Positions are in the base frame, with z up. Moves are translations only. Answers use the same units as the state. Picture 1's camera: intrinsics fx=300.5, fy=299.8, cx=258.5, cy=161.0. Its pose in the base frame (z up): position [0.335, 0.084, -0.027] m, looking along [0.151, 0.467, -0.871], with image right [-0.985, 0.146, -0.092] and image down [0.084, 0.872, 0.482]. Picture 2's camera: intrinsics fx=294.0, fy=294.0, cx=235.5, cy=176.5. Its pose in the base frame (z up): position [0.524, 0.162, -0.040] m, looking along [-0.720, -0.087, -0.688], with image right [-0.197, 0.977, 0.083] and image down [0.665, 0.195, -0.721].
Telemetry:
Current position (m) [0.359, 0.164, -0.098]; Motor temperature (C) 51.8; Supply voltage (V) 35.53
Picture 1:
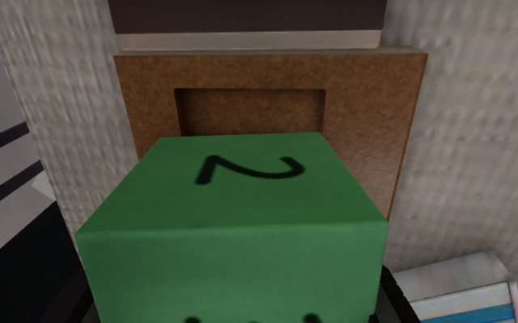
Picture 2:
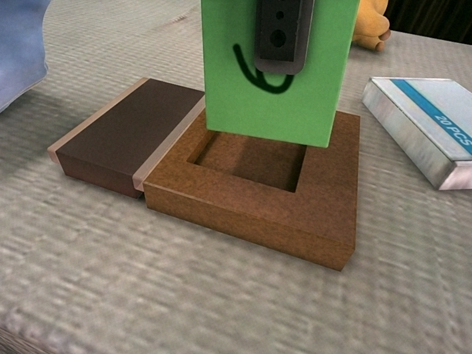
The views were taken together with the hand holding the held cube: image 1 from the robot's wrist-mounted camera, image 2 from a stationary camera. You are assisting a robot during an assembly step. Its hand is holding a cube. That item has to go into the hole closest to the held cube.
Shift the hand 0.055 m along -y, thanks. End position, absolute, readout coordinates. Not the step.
[0.359, 0.109, -0.098]
